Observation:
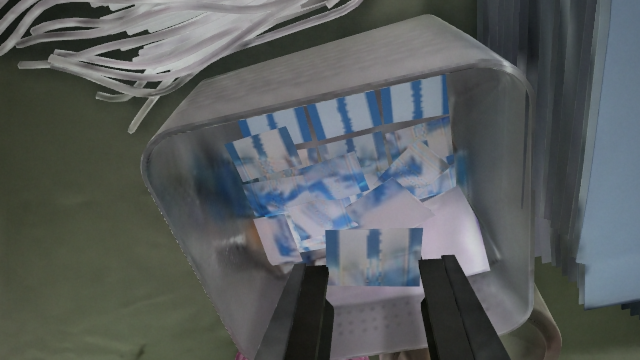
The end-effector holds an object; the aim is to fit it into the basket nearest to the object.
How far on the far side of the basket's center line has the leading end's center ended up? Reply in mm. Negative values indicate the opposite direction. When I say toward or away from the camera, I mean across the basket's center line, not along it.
-17.9
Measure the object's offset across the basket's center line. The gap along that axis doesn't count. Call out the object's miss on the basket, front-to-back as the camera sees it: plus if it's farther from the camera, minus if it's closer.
-17.9 mm
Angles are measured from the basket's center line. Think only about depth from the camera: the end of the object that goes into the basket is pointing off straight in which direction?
Away from the camera
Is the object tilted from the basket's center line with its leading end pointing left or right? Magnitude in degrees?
0.0°
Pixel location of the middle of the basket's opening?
[358, 251]
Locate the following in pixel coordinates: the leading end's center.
[372, 254]
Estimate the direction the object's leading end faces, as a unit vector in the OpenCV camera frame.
[0.02, -0.43, 0.90]
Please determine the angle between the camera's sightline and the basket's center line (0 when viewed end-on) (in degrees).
43.6°
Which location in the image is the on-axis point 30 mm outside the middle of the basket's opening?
[364, 313]
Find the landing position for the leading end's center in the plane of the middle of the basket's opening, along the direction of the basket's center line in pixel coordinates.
[367, 214]
